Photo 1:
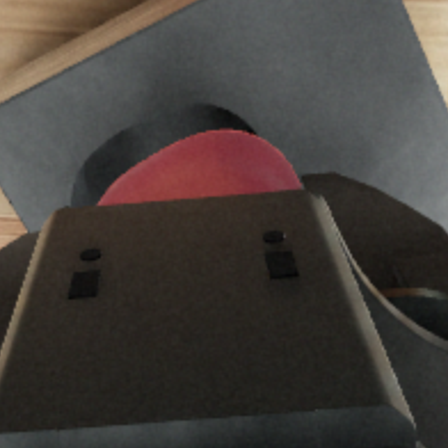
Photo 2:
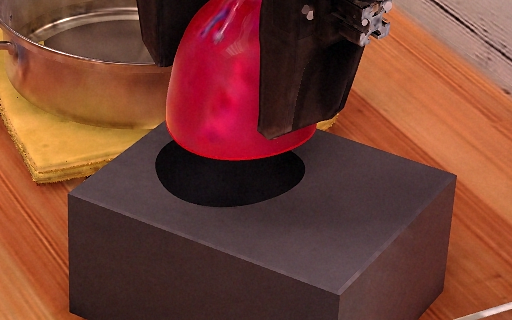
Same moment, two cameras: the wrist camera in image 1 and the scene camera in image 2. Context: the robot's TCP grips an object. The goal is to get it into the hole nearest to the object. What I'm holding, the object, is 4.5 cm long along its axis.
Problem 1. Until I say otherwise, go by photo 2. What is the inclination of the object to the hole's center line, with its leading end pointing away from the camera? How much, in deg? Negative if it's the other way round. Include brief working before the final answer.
If it were straight, the object would be seen about 60° from end-on
It's seen about 60° from end-on
Its rear end leans 60 - 60 = 0°
=> 0
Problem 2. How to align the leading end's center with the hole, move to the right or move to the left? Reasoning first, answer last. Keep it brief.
Leading end at [240, 122], hole at [228, 167]
Gap along the axis ≈ 17.6 mm
Pushed straight in, it lands at [238, 175]
Its miss has a component of 9.6 px to the right
Scale that way ≈ 3.46 px/mm
Offset = 9.6 / 3.46 = 2.8 mm
=> left
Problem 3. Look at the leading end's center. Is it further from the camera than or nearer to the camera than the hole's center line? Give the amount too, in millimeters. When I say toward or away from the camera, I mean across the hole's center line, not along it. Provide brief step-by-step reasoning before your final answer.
Photo 2: leading end at [240, 122], hole at [228, 167]
Photo 1: leading end at [205, 237], hole at [179, 205]
Let g be the gap along the axis, d the offset away from photo 2's camera, and s the offset to the right in photo 2
s ≈ 2.8 mm
In photo 2 it looks 12.9 mm out along the axis: 0.85 g + 0.52 d = 12.9
In photo 1 it looks 4.9 mm across the axis (right is positive): -0.86 d + 0.52 s = 4.9
Solving: g = 17.6 mm, d = -4.0 mm
=> nearer, 4.0 mm
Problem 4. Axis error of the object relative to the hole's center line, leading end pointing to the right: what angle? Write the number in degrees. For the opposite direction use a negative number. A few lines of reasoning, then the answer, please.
Leading end at [240, 122]
30 mm back along its center line: [244, 28]
If it were straight, that would be at [244, 28]
The difference has a component of 0.3 px to the right
At about 3.65 px/mm, that's 0.3 / 3.65 = 0.1 mm
Its rear end leans asin(0.1 / 30) = 0° that way
=> 0
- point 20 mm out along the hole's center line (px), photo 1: [178, 242]
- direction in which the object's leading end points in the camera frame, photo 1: [-0.01, -0.37, 0.93]
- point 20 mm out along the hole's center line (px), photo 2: [231, 107]
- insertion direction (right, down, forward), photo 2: [-0.04, 0.85, 0.52]
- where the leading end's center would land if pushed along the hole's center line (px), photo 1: [203, 205]
